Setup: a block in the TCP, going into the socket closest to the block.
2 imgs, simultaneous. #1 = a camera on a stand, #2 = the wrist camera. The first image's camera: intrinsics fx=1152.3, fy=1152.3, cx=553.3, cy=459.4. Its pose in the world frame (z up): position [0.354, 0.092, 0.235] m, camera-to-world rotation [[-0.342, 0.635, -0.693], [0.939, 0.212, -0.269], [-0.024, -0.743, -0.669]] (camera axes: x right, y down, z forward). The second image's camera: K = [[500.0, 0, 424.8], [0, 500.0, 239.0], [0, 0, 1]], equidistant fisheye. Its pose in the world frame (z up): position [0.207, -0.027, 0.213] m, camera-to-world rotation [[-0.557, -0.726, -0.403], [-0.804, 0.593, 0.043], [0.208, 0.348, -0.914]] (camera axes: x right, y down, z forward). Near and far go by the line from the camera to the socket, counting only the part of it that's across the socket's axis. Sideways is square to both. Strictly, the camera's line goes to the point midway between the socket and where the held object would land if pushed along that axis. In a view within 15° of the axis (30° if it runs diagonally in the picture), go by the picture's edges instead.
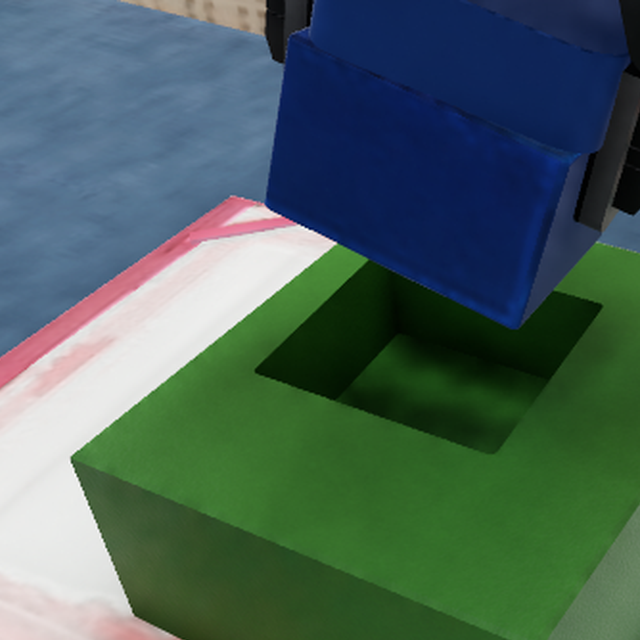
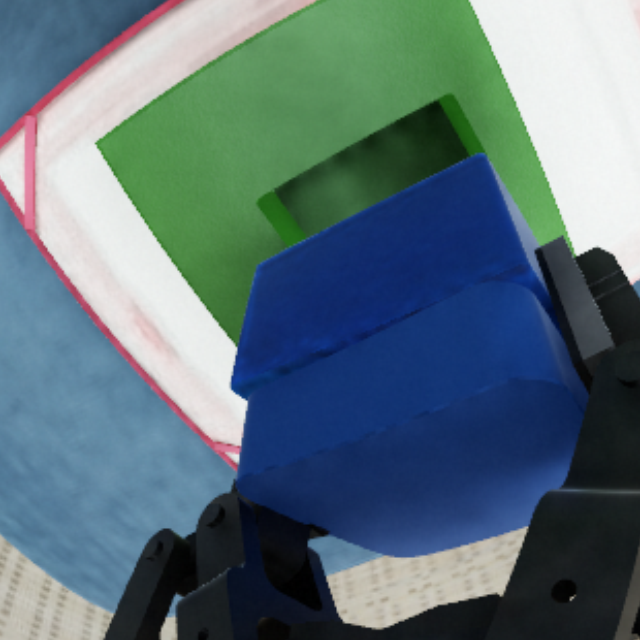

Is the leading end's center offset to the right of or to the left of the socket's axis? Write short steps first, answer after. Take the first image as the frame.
Leading end at (442, 224), socket at (433, 337)
Gap along the axis ≈ 29.5 mm
Pushed straight in, it lands at (453, 330)
Its miss has a component of 20.6 px to the right
Scale that way ≈ 4.11 px/mm
Offset = 20.6 / 4.11 = 5.0 mm
Final answer: right
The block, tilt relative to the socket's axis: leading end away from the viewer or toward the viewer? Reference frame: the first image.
toward
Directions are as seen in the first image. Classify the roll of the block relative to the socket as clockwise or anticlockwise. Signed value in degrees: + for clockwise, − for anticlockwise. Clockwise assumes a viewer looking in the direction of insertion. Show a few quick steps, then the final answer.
Across its leading end, its midline runs from (323, 166) to (567, 284)
Matched to the socket, that would run from (328, 164) to (564, 287)
So it's rolled about 3° anticlockwise
Final answer: -3
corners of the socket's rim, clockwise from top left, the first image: (239, 367), (387, 243), (617, 308), (491, 455)
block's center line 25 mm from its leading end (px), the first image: (468, 121)
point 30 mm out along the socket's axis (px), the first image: (421, 229)
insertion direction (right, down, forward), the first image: [0.02, 0.74, 0.67]
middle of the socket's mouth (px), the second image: (405, 228)
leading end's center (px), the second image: (424, 285)
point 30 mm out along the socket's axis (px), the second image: (426, 267)
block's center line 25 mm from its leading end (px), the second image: (434, 361)
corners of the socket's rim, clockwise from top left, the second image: (255, 200), (462, 86), (536, 253), (357, 351)
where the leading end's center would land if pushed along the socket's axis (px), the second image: (404, 244)
